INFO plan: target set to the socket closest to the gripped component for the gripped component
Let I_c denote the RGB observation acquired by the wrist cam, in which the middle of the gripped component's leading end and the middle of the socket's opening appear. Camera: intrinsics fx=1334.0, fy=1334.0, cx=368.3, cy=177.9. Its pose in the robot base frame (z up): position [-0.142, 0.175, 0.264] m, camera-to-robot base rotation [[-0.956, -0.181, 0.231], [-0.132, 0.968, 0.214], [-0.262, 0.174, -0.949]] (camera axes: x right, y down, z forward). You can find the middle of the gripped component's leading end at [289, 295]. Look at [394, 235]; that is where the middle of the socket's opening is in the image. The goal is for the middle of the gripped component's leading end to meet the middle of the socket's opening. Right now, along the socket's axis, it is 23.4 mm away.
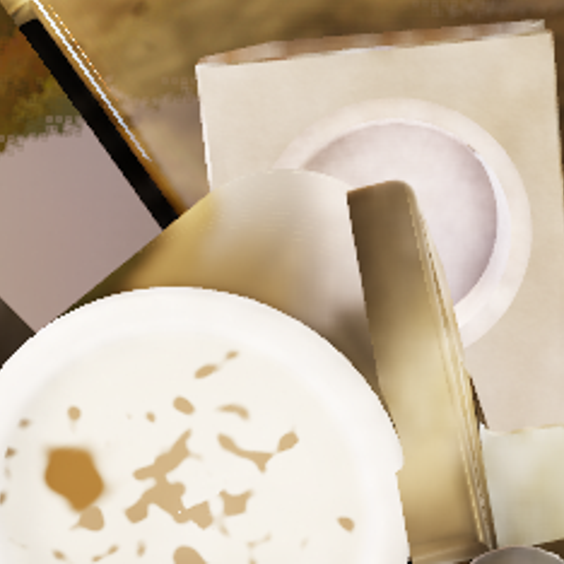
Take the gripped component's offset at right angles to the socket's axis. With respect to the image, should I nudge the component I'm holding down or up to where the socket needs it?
up
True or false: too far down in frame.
True
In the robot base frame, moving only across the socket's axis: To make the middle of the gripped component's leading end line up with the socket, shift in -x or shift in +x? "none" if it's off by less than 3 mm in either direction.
-x
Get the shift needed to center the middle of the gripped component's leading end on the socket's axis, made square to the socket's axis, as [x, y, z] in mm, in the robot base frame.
[-16.7, -6.9, -6.5]
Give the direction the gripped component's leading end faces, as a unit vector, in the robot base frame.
[0.20, 0.09, -0.98]
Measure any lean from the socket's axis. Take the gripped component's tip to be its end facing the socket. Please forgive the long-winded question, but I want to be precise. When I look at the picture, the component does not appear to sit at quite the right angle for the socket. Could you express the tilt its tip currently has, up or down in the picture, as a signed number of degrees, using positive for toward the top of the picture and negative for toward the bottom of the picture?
-1.5°
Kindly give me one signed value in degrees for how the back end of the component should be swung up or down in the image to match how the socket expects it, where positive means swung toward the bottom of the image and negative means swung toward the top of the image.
+1.5°
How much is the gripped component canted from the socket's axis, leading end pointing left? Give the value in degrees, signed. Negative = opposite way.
-7.8
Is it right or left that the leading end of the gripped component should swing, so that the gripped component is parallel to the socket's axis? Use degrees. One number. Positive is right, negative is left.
-7.8
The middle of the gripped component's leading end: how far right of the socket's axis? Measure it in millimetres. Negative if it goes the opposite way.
-19
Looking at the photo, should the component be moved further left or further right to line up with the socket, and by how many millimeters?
Further right, 19 mm
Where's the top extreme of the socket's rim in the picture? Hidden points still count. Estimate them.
[394, 117]
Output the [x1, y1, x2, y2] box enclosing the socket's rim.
[276, 118, 511, 348]
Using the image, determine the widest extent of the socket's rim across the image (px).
235 px
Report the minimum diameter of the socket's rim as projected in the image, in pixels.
228 px
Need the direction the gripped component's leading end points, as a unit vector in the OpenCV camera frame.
[0.05, -0.12, 0.99]
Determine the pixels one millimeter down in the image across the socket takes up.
5.7
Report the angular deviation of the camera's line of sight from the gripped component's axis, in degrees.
13.6°
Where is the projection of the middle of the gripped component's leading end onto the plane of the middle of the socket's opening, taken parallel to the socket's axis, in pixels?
[285, 263]
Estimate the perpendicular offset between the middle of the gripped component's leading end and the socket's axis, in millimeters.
19 mm
